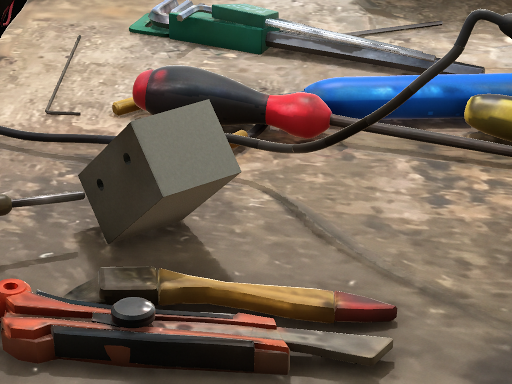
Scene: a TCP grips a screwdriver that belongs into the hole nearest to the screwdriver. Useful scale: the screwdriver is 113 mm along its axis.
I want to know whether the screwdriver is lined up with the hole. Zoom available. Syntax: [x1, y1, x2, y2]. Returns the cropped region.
[20, 150, 120, 250]
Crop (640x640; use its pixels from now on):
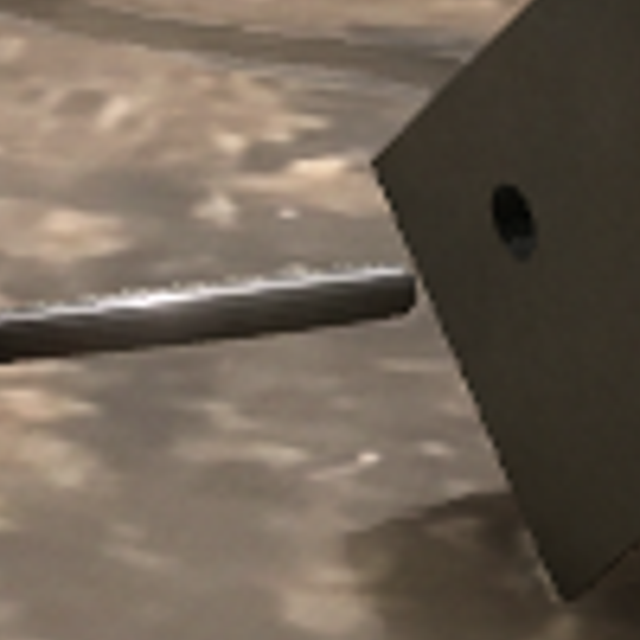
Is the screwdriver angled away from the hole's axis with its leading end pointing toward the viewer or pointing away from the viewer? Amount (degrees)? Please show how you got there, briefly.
If it were straight, the screwdriver would be seen about 63° from end-on
It's seen about 74° from end-on
Its tail end leans 74 - 63 = 11° away from the viewer, so its leading end points toward the viewer
Answer: Toward, 11 degrees
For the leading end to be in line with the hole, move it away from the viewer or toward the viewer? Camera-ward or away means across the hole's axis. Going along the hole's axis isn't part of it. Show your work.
Leading end at (412, 287), hole at (513, 221)
Gap along the axis ≈ 7.7 mm
Pushed straight in, it lands at (496, 261)
Its miss has a component of 28.2 px away from the viewer
Scale that way ≈ 5.91 px/mm
Offset = 28.2 / 5.91 = 4.8 mm
Answer: Toward
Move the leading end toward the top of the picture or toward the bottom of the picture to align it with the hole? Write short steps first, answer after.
Leading end at (412, 287), hole at (513, 221)
Gap along the axis ≈ 7.7 mm
Pushed straight in, it lands at (496, 261)
Its miss has a component of 33.4 px toward the bottom of the picture
Scale that way ≈ 12.81 px/mm
Offset = 33.4 / 12.81 = 2.6 mm
Answer: Up
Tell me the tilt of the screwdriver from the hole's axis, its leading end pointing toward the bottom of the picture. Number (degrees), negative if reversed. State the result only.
+10
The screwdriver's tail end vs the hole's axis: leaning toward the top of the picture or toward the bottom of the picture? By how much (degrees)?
Up, 10 degrees
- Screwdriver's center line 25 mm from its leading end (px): (100, 326)
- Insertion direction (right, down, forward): [0.80, -0.26, 0.54]
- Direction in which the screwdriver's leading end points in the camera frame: [0.91, -0.12, 0.39]
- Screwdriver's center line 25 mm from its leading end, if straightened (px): (131, 374)
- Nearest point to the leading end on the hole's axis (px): (429, 247)
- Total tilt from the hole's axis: 14 degrees
